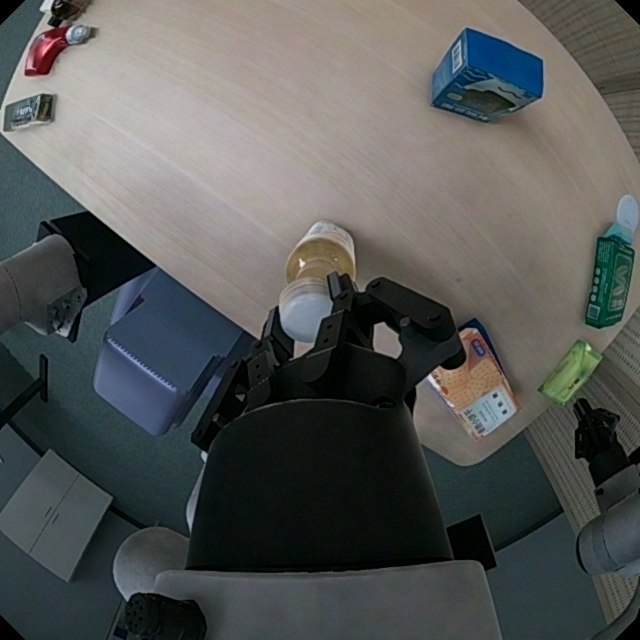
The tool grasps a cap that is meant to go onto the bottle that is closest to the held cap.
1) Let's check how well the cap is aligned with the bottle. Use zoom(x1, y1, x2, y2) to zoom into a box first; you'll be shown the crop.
zoom(240, 250, 360, 370)
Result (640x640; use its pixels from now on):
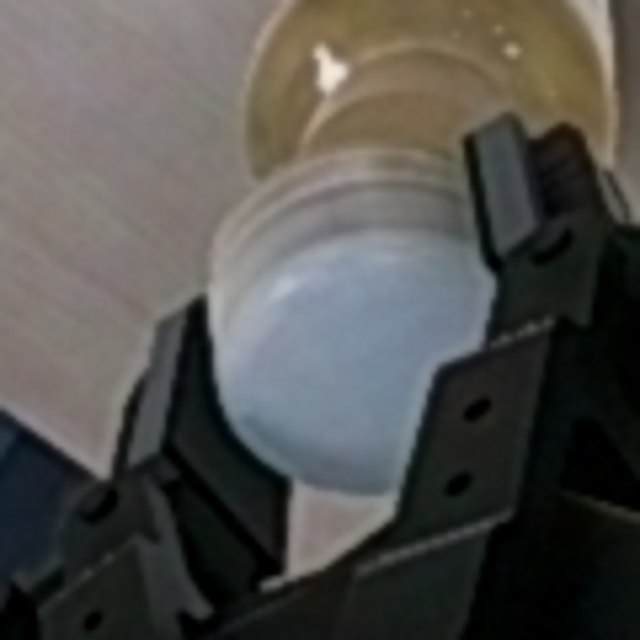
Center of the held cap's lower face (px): (368, 277)
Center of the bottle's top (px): (406, 210)
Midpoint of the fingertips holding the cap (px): (374, 291)
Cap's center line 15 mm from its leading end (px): (381, 351)
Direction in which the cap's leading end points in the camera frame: [-0.13, -0.64, 0.76]
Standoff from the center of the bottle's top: 27.8 mm
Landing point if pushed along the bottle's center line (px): (388, 205)
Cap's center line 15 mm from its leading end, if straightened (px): (355, 324)
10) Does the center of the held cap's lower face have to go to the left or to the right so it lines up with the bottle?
Right
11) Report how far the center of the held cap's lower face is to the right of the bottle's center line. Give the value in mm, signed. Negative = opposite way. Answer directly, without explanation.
-2.6
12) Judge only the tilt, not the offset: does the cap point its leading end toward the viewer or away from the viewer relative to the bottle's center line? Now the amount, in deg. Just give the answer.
12° toward
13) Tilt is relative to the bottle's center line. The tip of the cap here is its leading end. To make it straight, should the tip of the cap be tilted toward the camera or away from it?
The tip should be tilted 12° away from the camera.
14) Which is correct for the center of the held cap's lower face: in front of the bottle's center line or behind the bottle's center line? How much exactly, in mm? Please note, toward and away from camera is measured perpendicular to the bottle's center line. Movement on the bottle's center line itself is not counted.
0.0 mm
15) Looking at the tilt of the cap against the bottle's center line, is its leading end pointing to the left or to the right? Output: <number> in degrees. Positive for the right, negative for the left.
-14
